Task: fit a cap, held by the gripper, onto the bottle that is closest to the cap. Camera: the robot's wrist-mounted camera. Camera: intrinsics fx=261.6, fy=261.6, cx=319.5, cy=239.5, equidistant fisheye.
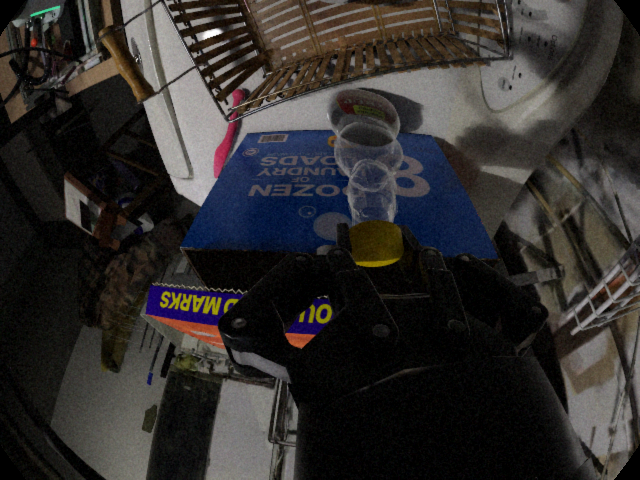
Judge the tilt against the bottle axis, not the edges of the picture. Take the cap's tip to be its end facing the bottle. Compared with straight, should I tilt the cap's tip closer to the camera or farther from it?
Farther from the camera.
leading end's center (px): (373, 234)
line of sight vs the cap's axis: 60°
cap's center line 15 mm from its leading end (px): (375, 256)
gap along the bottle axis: 15.0 mm
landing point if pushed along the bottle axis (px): (372, 218)
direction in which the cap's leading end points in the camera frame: [0.01, -0.87, 0.49]
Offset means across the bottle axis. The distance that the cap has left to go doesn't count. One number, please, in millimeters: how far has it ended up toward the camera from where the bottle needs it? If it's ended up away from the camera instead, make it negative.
+3.0 mm
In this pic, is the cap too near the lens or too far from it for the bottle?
Too near
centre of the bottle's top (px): (373, 221)
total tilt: 14°
